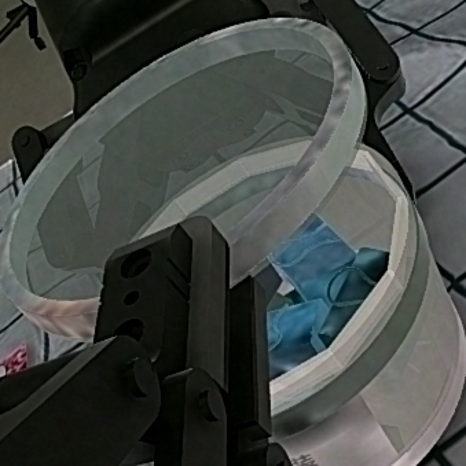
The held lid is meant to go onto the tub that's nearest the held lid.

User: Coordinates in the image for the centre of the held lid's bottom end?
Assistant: (178, 175)

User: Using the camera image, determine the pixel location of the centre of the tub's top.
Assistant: (242, 260)

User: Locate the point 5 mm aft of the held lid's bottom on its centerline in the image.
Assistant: (168, 161)

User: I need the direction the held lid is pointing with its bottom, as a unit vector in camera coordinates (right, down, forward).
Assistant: [0.54, 0.65, 0.53]

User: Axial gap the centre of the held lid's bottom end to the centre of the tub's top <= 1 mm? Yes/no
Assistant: no

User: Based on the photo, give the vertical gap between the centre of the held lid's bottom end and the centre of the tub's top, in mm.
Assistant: 33.9

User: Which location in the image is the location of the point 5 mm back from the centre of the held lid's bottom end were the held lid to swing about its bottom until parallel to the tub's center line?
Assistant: (168, 161)

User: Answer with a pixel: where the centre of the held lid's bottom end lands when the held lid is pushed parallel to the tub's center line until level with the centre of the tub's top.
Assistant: (244, 262)

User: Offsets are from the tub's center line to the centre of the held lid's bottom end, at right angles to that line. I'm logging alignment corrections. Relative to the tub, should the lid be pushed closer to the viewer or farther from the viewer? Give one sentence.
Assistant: It should be pushed farther from the viewer.

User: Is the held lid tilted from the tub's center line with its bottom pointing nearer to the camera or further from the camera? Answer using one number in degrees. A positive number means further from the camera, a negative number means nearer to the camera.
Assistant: -1
